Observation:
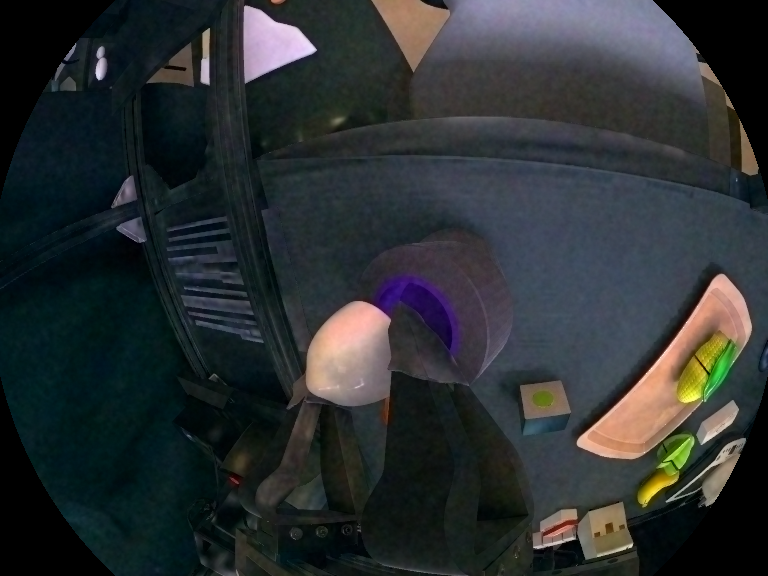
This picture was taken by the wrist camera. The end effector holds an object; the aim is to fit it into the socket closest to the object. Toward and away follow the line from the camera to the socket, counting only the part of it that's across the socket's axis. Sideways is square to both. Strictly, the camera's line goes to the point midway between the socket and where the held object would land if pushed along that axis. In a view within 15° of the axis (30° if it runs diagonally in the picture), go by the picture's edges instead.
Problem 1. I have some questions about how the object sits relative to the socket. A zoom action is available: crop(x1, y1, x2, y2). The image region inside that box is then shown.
crop(260, 240, 470, 450)
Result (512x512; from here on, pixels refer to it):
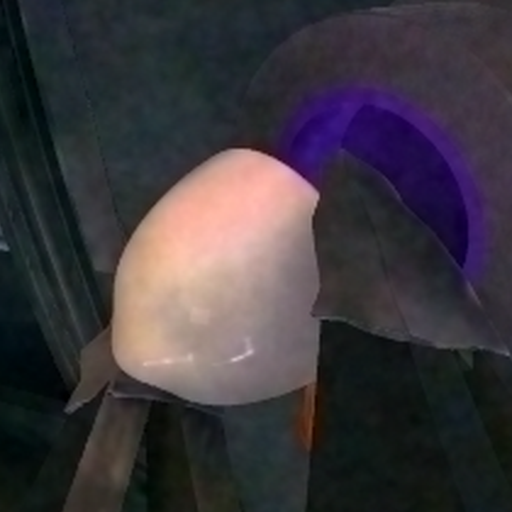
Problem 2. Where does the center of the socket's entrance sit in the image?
[367, 214]
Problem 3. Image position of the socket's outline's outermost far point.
[297, 248]
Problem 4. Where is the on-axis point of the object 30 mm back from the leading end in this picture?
[128, 353]
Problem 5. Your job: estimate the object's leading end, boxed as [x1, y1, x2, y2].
[203, 146, 376, 358]
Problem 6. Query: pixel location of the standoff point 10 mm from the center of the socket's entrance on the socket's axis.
[331, 232]
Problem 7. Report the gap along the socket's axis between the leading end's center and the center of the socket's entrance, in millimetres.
18.3 mm
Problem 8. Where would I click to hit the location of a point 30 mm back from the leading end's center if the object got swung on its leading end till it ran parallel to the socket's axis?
[128, 329]
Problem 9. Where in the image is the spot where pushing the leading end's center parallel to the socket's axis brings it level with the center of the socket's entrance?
[350, 223]
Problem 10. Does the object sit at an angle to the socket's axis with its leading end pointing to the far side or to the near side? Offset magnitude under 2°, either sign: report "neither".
near side
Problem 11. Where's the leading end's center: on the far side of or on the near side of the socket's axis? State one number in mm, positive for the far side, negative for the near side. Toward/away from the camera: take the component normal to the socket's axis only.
+4.6
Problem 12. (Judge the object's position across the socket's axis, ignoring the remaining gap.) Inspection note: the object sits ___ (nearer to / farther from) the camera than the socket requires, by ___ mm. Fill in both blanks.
Farther from, 4.6 mm
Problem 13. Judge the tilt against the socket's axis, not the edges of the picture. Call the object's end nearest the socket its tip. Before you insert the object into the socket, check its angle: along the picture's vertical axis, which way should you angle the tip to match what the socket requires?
Down
